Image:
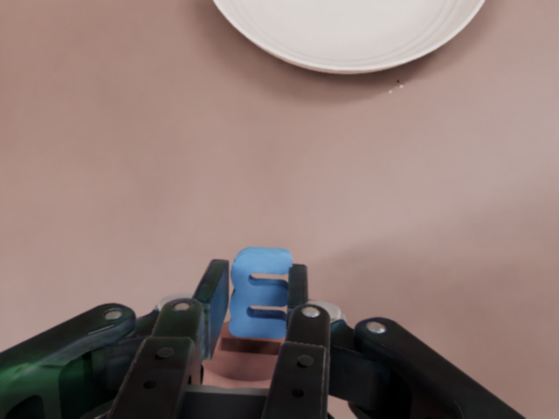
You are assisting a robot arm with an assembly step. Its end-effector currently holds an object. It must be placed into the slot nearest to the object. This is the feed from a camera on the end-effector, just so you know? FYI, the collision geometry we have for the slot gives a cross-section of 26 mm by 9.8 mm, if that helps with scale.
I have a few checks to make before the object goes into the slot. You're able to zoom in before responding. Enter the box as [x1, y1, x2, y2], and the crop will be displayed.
[180, 210, 350, 380]
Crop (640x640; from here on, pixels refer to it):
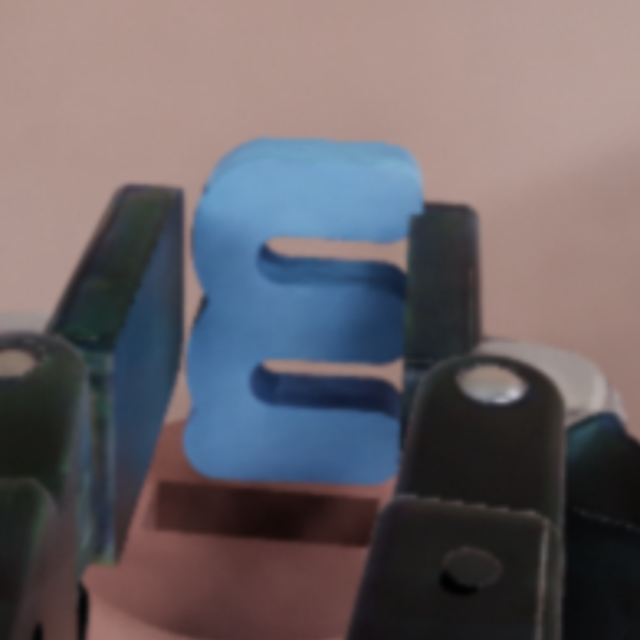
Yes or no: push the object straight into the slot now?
No. Move the object 3.0 mm left and 1.6 mm away from the camera. Then guide it straight in.
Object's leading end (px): (292, 466)
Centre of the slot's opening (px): (263, 513)
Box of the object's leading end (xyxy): [190, 440, 390, 492]
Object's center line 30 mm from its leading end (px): (309, 208)
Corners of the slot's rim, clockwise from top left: (156, 480), (379, 498), (376, 548), (140, 529)
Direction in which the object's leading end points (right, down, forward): [-0.07, 0.98, 0.21]
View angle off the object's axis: 61°
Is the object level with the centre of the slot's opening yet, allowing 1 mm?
No
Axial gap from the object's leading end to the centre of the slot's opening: 7.0 mm
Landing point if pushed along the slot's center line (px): (289, 522)
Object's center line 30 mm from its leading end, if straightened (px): (307, 210)
